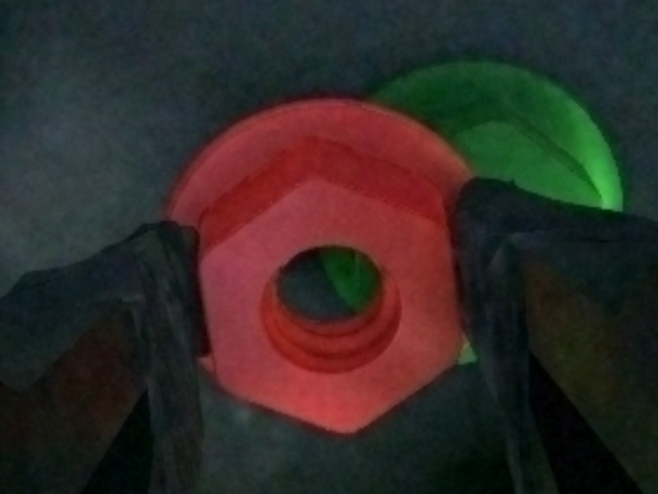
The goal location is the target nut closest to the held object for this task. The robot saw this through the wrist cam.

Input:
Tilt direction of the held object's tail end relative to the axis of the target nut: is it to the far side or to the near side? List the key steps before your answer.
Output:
Leading end at (327, 256)
10 mm back along its center line: (330, 296)
If it were straight, that would be at (328, 290)
The difference has a component of 6.8 px to the far side
At about 9.86 px/mm, that's 6.8 / 9.86 = 0.7 mm
Its tail end leans asin(0.7 / 10) = 4° that way, so its leading end points to the near side
So: far side
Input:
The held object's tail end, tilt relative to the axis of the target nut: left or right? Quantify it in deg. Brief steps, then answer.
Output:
Leading end at (327, 256)
10 mm back along its center line: (330, 296)
If it were straight, that would be at (328, 290)
The difference has a component of 0.8 px right
At about 10.41 px/mm, that's 0.8 / 10.41 = 0.1 mm
Its tail end leans asin(0.1 / 10) = 1° that way, so its leading end points left
So: 1 deg right
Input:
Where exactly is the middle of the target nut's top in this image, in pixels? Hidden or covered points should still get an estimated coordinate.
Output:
(480, 245)
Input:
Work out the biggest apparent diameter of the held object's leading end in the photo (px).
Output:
337
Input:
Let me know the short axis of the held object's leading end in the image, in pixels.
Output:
310
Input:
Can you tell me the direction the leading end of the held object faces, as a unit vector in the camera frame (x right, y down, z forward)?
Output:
[-0.01, -0.32, 0.95]
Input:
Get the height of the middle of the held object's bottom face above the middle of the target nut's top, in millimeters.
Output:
1.5
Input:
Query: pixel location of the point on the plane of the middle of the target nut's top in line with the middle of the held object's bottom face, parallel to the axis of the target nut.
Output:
(326, 251)
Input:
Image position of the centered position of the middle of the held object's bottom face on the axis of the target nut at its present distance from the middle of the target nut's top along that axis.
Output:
(482, 249)
